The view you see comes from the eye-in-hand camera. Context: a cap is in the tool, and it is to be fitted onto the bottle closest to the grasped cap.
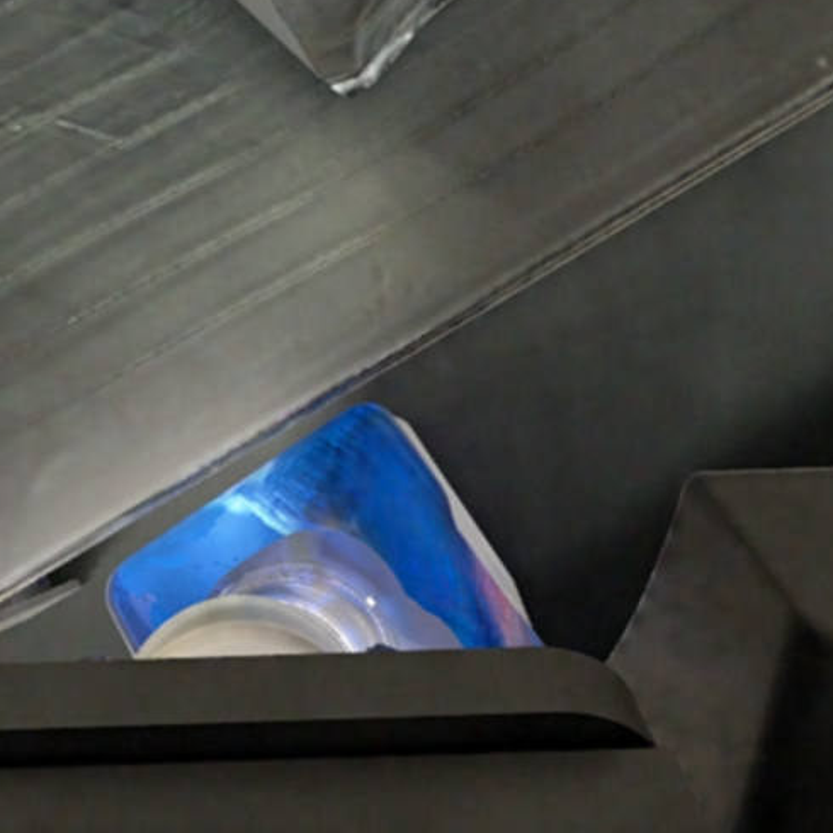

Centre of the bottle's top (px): (268, 704)
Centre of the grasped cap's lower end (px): (242, 735)
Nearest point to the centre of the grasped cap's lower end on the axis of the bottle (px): (261, 715)
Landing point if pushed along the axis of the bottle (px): (250, 723)
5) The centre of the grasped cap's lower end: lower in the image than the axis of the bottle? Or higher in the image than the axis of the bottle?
Lower
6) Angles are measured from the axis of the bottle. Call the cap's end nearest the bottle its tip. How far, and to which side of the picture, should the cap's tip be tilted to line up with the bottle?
12° to the right
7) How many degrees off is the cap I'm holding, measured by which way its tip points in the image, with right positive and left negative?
-12°
